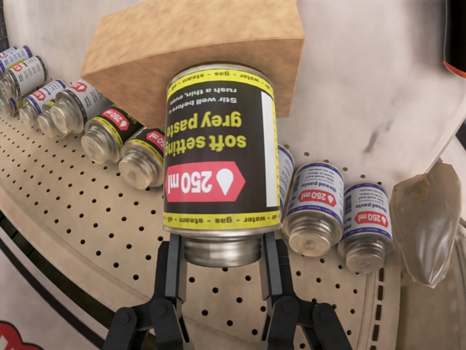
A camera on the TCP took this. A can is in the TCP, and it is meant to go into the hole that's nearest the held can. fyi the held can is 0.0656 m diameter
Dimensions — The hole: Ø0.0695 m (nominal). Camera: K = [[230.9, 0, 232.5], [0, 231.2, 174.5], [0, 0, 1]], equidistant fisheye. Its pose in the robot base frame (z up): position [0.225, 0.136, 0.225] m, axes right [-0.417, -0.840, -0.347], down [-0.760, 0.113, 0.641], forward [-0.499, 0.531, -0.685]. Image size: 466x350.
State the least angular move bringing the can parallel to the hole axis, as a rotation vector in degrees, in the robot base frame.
[1, 3, 1]
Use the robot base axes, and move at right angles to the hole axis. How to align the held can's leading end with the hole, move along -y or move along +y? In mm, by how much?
5.5 mm +y
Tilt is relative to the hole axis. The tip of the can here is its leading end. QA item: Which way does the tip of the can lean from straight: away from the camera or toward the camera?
The tip leans 3° toward the camera.
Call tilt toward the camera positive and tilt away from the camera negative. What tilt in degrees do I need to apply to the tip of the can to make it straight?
-3°
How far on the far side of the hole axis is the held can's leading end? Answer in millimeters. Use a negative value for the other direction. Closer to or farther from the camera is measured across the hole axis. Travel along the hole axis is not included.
-9.0
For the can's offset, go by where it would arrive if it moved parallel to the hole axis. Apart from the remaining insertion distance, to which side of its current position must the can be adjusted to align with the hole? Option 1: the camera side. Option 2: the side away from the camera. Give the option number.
2
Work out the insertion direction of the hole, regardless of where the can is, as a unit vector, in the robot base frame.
[0.67, 0.00, -0.74]
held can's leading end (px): (220, 93)
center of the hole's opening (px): (220, 93)
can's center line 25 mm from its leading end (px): (220, 131)
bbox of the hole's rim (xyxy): [166, 60, 273, 115]
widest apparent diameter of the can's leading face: 107 px
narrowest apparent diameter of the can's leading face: 49 px
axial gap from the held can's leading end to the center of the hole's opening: 5.4 mm
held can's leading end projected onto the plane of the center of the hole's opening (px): (220, 86)
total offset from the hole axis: 9.0 mm
